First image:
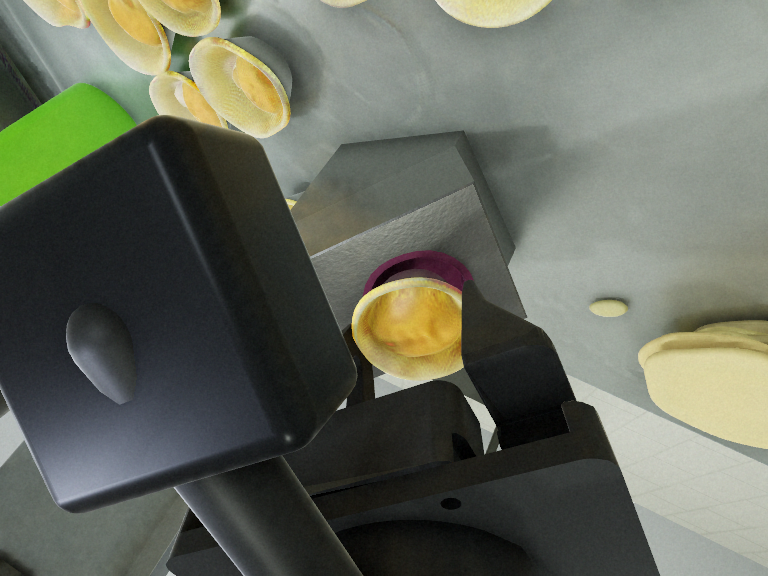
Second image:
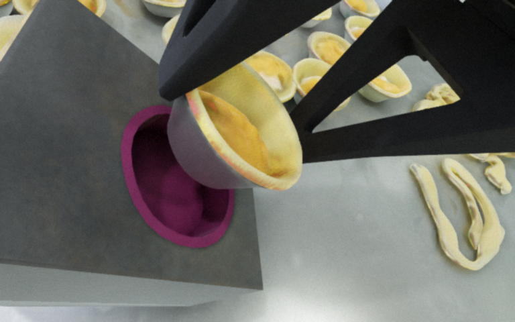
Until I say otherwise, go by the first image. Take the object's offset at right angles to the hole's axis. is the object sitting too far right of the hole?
no

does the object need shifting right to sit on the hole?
yes

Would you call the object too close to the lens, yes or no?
Yes

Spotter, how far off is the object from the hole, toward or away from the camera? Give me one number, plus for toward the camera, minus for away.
+6 mm

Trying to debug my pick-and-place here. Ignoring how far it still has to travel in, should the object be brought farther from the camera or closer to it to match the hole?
Farther

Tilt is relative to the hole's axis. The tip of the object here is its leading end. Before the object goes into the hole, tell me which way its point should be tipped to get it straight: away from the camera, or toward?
Toward

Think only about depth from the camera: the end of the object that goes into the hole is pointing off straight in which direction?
Away from the camera

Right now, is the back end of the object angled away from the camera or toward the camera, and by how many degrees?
Toward the camera, 3 degrees

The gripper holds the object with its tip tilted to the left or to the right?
The tip is tilted to the right.
